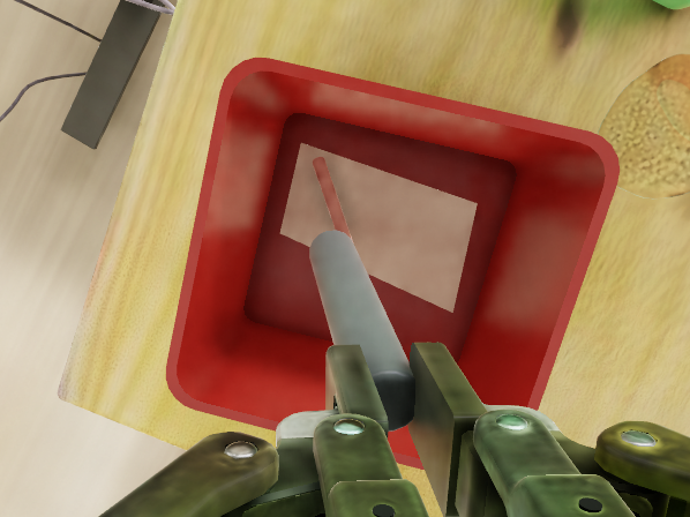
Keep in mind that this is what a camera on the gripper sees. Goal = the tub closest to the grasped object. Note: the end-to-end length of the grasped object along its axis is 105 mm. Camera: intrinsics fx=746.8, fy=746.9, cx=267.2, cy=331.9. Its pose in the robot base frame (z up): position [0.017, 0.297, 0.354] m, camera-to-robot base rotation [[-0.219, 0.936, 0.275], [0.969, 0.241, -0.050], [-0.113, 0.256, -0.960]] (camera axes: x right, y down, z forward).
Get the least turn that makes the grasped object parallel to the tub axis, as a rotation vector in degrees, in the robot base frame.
[11, -8, 0]
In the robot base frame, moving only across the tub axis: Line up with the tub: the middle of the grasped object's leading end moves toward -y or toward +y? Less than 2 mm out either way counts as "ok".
+y
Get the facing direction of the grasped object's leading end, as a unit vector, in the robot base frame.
[-0.13, -0.19, -0.97]
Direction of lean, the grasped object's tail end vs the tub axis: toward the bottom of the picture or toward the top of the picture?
down
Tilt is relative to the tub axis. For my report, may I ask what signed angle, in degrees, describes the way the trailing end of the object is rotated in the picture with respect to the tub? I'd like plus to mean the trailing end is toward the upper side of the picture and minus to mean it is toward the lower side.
-10°
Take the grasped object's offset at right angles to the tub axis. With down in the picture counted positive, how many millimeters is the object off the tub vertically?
-12 mm
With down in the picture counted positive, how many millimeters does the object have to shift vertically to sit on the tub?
12 mm
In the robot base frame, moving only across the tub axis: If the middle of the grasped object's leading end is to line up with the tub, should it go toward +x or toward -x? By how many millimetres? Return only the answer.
8 mm +x
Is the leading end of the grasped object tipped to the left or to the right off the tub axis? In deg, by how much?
9° left
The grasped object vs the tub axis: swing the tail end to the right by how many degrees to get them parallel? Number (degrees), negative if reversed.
-9
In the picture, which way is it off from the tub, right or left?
left
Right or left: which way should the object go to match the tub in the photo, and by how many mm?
Right, 16 mm
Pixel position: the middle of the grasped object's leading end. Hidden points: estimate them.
(331, 250)
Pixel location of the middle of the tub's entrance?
(375, 281)
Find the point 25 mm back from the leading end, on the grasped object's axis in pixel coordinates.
(340, 275)
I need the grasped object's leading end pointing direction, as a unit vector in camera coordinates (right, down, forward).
[-0.04, -0.42, 0.91]
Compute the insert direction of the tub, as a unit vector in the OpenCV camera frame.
[0.11, -0.26, 0.96]
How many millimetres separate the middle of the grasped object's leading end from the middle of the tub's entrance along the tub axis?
Can't tell exactly from nearly end-on: probably 0 to 16 mm. A look from the side would help.
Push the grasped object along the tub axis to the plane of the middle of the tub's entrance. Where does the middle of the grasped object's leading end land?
(331, 248)
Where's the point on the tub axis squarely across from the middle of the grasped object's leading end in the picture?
(375, 284)
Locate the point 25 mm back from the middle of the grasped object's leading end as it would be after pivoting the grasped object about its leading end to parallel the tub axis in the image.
(329, 262)
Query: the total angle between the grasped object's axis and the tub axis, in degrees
13
